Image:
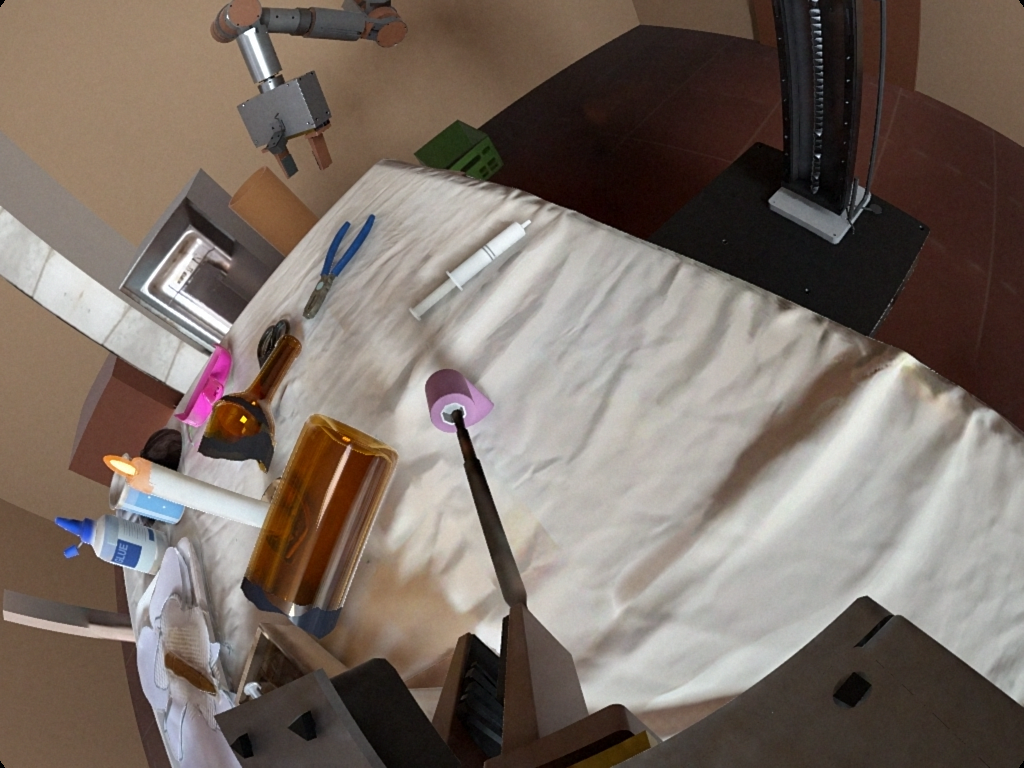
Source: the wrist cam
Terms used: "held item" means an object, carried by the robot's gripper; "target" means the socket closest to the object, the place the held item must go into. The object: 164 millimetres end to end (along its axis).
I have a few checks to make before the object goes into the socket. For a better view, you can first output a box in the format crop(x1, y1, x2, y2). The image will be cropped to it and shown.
crop(420, 370, 520, 470)
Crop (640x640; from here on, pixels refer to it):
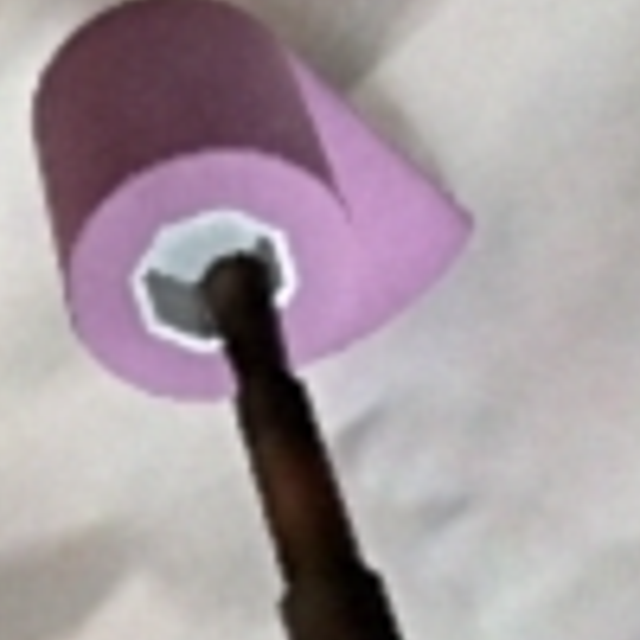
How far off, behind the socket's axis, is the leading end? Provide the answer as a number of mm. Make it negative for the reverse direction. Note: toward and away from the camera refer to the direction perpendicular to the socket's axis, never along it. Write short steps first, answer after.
Leading end at [234, 277], socket at [214, 281]
Gap along the axis ≈ 3.7 mm
Pushed straight in, it lands at [227, 255]
Its miss has a component of 21.3 px toward the viewer
Scale that way ≈ 9.2 px/mm
Offset = 21.3 / 9.2 = 2.3 mm
So: -2.3
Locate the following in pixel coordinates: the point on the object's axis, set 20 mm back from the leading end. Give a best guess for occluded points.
[272, 404]
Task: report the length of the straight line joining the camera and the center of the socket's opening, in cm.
25.5 cm
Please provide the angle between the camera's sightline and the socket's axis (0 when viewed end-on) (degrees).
34°
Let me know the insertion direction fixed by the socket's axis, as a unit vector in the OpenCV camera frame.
[-0.27, -0.48, 0.84]
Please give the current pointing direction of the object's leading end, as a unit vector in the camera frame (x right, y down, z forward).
[-0.26, -0.47, 0.84]
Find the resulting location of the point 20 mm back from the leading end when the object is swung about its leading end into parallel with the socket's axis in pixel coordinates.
[274, 405]
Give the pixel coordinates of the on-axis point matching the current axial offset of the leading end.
[221, 303]
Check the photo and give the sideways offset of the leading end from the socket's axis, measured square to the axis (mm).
2.9 mm
